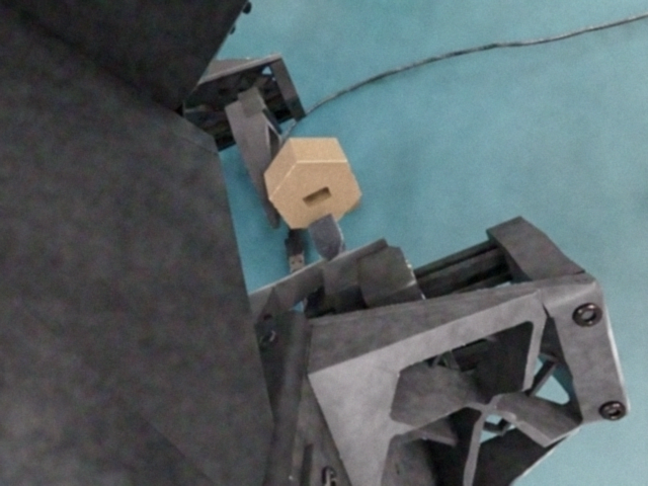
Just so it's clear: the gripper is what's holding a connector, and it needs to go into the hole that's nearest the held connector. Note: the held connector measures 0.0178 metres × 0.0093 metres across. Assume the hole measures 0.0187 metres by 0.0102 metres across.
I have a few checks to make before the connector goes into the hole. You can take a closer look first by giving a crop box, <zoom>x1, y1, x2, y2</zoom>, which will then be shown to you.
<zoom>260, 150, 380, 270</zoom>
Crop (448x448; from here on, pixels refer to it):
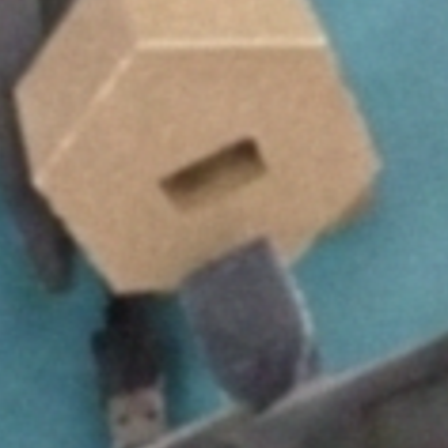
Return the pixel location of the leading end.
(229, 268)
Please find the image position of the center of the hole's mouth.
(214, 176)
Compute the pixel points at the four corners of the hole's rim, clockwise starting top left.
(156, 180), (251, 134), (271, 172), (179, 217)
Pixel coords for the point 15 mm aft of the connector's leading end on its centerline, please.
(256, 336)
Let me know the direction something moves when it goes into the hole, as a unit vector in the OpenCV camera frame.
[-0.24, -0.71, 0.66]
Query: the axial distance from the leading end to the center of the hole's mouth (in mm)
21.5 mm
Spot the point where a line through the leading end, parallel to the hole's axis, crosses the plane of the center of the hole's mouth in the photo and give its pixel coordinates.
(201, 188)
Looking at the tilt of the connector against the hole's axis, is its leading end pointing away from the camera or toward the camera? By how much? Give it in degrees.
Toward, 6°
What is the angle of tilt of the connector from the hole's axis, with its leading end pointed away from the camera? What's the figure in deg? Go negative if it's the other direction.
-6
